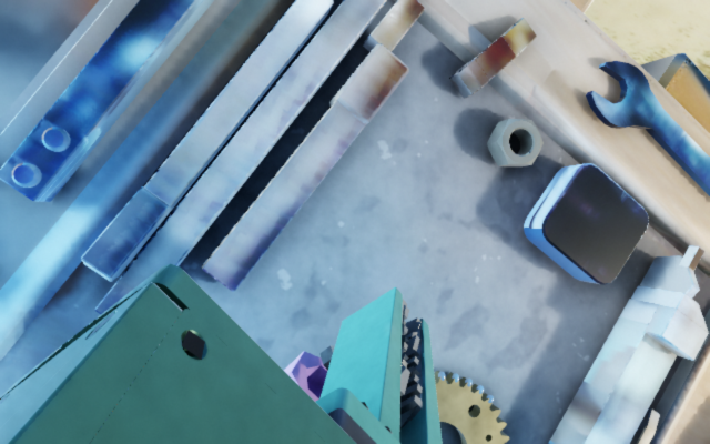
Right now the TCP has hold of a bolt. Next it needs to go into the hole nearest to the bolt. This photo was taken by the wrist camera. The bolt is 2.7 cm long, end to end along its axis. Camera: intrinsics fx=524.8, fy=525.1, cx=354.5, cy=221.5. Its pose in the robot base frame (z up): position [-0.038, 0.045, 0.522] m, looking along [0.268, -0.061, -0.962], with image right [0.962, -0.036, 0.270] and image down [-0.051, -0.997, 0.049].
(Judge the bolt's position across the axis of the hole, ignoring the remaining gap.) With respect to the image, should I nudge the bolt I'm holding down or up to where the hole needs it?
down
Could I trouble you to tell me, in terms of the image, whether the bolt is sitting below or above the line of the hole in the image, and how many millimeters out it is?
Above, 3.5 mm
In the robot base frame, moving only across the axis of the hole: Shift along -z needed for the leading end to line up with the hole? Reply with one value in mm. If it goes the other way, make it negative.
-4.0
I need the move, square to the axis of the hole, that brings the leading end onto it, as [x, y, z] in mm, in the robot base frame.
[-0.2, -2.8, 4.0]
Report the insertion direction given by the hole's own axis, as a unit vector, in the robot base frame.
[-0.56, -0.67, -0.49]
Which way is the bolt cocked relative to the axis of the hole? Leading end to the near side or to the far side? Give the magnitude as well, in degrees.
Near side, 14 degrees
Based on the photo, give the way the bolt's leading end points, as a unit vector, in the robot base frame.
[-0.74, -0.60, -0.31]
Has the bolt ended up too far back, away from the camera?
Yes
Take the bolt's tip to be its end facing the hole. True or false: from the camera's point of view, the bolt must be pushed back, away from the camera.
False
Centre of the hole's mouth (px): (323, 384)
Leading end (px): (329, 365)
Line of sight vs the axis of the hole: 55 degrees
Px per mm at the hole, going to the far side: 1.7
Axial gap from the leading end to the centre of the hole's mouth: 5.0 mm
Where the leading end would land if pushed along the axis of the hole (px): (321, 373)
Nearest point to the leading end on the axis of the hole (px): (331, 376)
